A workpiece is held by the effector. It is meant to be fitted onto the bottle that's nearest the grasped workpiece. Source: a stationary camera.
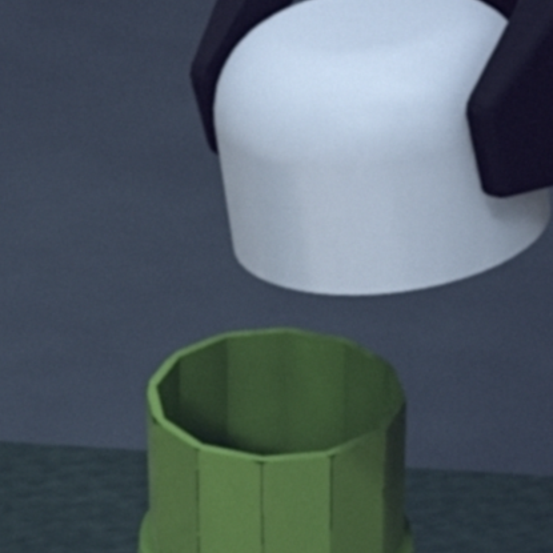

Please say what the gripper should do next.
Tilt the workpiece's top 8° right and 5° toward the camera, pivoting on its bottom. Shift the workpiece 16 mm left and 7 mm away from the camera. Then push it straight on.
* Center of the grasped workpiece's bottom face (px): x=390, y=226
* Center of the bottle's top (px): x=275, y=392
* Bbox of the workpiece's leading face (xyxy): [233, 164, 549, 295]
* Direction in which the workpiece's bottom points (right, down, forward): [0.17, 0.90, 0.40]
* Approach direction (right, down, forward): [0.04, 0.87, 0.49]
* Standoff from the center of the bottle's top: 31 mm
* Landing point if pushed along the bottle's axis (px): x=387, y=418
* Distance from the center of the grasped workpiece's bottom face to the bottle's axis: 17 mm
